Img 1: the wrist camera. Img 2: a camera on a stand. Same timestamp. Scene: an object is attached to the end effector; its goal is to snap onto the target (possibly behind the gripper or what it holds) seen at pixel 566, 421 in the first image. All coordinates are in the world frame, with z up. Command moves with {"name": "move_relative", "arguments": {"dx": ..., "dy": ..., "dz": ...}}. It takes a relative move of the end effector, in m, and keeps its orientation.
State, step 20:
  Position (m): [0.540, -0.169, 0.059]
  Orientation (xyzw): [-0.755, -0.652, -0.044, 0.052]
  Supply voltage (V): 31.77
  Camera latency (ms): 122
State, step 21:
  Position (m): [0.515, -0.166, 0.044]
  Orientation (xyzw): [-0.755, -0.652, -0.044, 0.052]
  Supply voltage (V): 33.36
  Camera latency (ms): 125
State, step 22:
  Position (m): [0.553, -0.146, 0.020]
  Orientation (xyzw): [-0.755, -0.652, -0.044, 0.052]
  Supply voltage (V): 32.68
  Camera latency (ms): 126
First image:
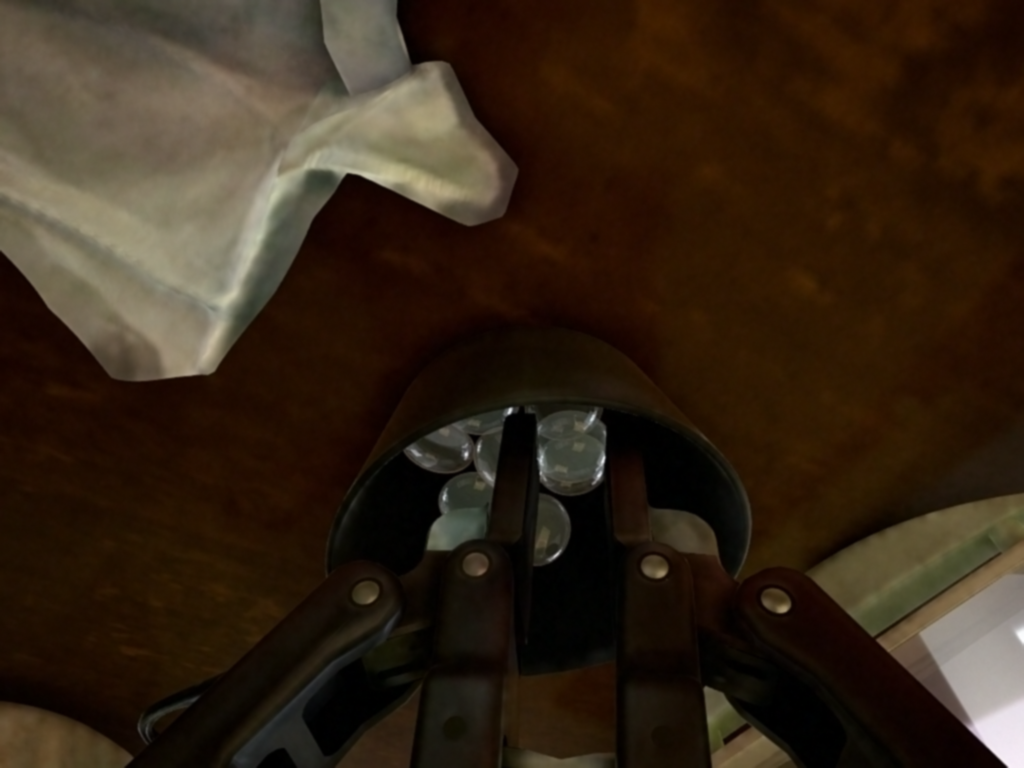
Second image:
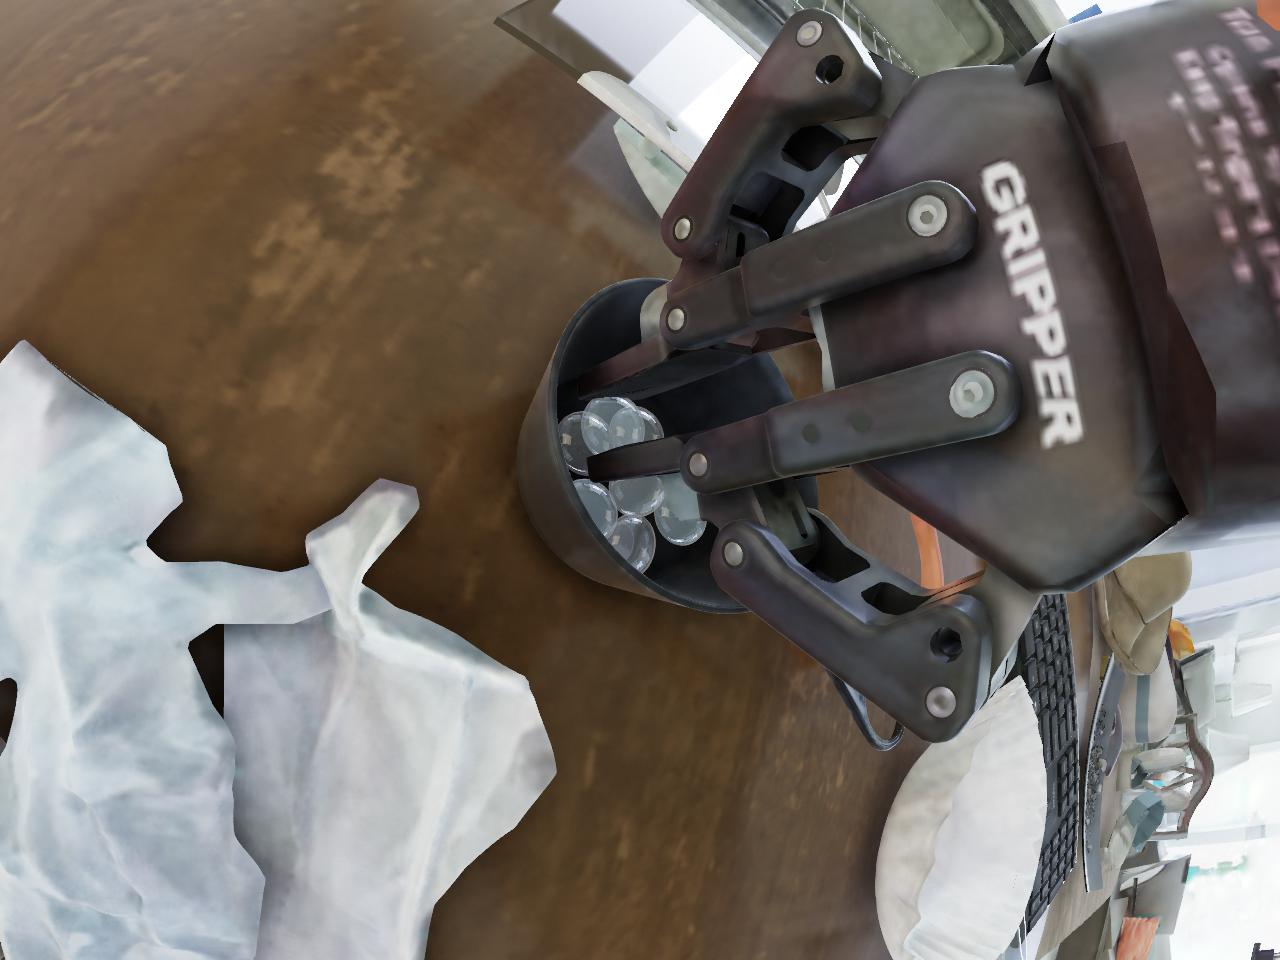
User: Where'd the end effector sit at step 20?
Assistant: [0.540, -0.169, 0.059]
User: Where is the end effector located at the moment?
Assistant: [0.553, -0.146, 0.020]
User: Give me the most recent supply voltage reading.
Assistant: 32.68 V
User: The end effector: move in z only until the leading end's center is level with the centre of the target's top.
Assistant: {"name": "move_relative", "arguments": {"dx": 0.000, "dy": 0.000, "dz": -0.005}}
